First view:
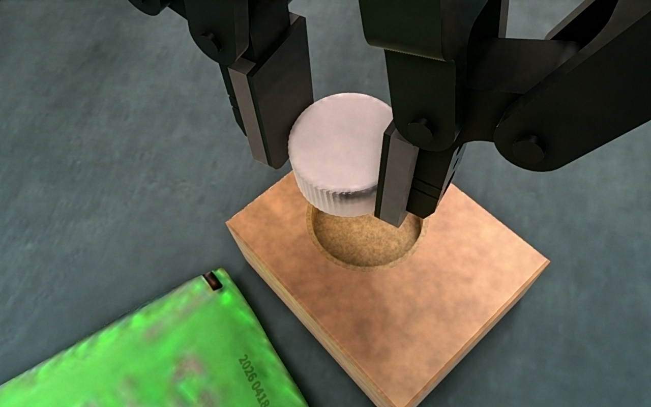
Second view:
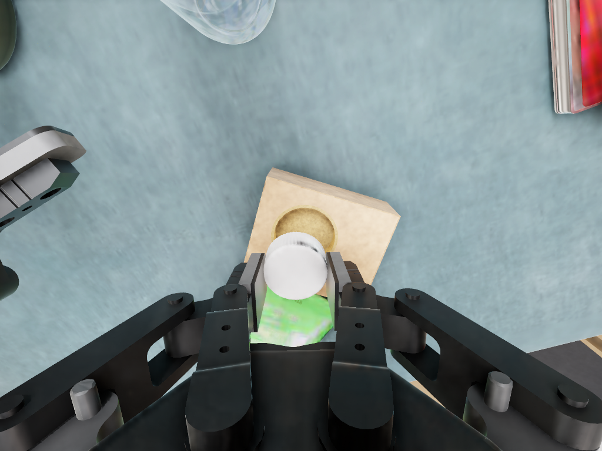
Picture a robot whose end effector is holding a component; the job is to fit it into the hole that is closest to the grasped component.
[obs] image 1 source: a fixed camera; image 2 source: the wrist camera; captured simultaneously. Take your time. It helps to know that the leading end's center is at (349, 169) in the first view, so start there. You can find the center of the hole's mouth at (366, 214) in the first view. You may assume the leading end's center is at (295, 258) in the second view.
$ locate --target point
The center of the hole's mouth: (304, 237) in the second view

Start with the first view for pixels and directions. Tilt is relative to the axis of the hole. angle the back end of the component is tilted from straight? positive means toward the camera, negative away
+3°

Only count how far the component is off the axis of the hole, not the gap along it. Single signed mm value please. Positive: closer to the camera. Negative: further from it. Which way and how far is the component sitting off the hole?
-1.1

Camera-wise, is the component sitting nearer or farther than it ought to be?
farther

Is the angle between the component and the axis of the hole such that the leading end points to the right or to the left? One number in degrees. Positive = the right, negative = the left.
1

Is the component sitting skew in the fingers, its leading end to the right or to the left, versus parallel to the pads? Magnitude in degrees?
0 degrees
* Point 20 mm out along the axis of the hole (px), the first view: (366, 183)
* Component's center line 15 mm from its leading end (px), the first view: (347, 141)
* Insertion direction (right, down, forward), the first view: [0.08, 0.49, 0.87]
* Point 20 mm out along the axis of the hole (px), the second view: (304, 250)
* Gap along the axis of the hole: 26.7 mm
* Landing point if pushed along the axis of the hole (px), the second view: (297, 239)
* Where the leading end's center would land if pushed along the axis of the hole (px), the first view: (352, 212)
